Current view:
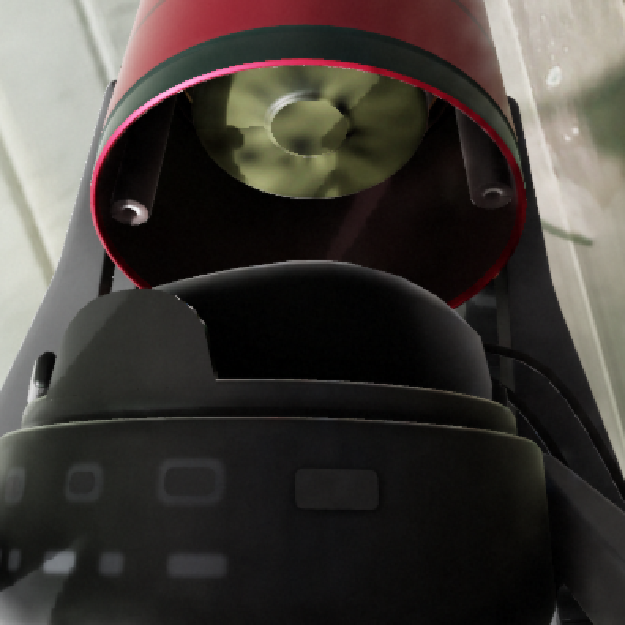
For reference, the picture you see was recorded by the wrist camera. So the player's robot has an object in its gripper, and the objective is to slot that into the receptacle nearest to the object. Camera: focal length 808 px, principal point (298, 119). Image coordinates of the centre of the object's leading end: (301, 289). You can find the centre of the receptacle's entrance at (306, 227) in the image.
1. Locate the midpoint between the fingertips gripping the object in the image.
(272, 491)
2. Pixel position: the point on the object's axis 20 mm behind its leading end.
(300, 441)
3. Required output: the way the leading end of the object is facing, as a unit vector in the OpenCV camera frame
[0.01, -0.89, 0.46]
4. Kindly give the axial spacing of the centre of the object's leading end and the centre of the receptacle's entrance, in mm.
11.4
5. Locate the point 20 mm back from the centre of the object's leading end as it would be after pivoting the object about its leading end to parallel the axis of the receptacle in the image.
(297, 425)
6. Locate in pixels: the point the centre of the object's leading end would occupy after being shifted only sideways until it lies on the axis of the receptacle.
(304, 290)
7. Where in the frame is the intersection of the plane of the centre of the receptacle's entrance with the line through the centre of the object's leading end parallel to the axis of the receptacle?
(303, 225)
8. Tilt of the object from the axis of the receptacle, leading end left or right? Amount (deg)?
1 degree left
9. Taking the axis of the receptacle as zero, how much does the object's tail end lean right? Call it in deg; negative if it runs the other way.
1
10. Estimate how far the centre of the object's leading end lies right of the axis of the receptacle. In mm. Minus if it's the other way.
-0.5
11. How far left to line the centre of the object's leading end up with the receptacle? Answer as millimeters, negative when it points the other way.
-0.5
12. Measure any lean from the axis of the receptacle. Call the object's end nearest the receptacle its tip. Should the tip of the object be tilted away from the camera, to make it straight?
Yes
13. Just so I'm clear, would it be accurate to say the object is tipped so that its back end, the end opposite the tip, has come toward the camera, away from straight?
No
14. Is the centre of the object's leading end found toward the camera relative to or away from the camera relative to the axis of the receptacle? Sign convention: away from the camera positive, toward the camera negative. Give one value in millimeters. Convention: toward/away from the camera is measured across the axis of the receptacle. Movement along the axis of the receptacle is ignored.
-0.3
